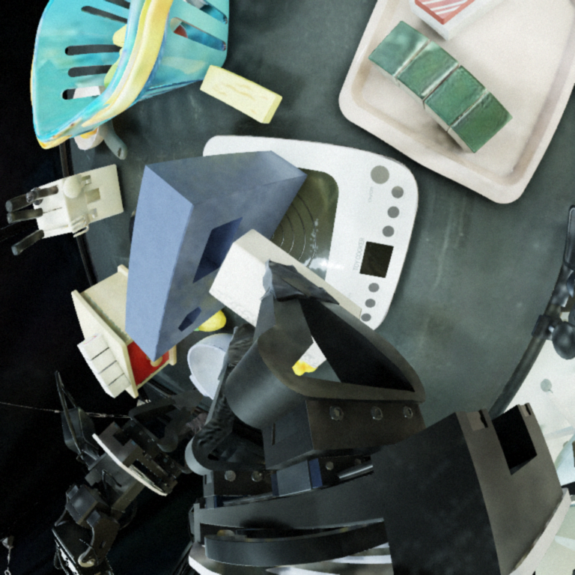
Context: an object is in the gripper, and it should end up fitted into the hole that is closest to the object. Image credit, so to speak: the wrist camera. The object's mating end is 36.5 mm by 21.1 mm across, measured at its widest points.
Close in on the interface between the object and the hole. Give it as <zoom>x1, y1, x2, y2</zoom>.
<zoom>140, 160, 310, 330</zoom>
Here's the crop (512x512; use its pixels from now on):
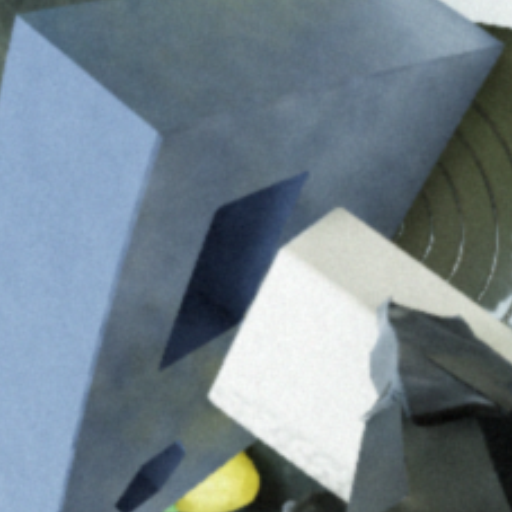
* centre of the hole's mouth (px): [230, 272]
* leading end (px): [269, 302]
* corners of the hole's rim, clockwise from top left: [216, 207], [310, 169], [241, 322], [156, 373]
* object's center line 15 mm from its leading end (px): [338, 353]
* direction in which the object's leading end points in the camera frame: [-0.81, -0.59, -0.02]
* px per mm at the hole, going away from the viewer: 1.9
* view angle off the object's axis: 79°
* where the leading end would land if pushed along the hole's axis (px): [216, 256]
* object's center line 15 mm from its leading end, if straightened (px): [333, 357]
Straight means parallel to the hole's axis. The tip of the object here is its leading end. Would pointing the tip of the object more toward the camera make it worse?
Yes
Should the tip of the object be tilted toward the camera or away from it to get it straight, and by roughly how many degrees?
Away from the camera, 7°
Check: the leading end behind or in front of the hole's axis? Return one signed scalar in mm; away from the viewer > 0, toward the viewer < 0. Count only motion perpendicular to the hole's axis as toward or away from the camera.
-10.2
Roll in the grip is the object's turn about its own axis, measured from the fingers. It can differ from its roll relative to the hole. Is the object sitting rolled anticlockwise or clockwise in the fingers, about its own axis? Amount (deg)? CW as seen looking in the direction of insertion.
1° anticlockwise
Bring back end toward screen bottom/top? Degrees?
Toward screen bottom, 4°
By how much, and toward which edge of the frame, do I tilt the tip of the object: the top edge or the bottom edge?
4° toward the top edge
